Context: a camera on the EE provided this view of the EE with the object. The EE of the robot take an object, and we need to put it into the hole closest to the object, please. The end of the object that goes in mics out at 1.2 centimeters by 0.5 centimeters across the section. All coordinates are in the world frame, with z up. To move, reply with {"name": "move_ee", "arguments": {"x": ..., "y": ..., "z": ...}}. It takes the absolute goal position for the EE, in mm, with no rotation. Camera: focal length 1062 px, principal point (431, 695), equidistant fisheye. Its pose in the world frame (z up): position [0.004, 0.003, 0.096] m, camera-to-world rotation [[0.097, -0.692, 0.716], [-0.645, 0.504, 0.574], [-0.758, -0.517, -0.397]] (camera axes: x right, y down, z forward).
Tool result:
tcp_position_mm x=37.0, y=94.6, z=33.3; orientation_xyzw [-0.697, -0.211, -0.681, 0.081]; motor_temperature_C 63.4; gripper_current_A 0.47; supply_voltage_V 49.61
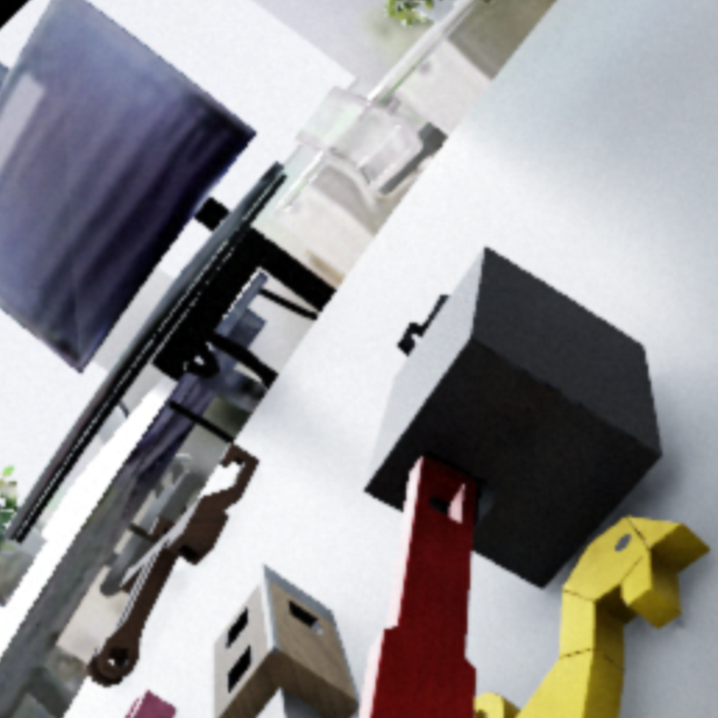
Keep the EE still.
{"name": "move_ee", "arguments": {"x": 37.0, "y": 94.6, "z": 33.3}}
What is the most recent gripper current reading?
0.47 A
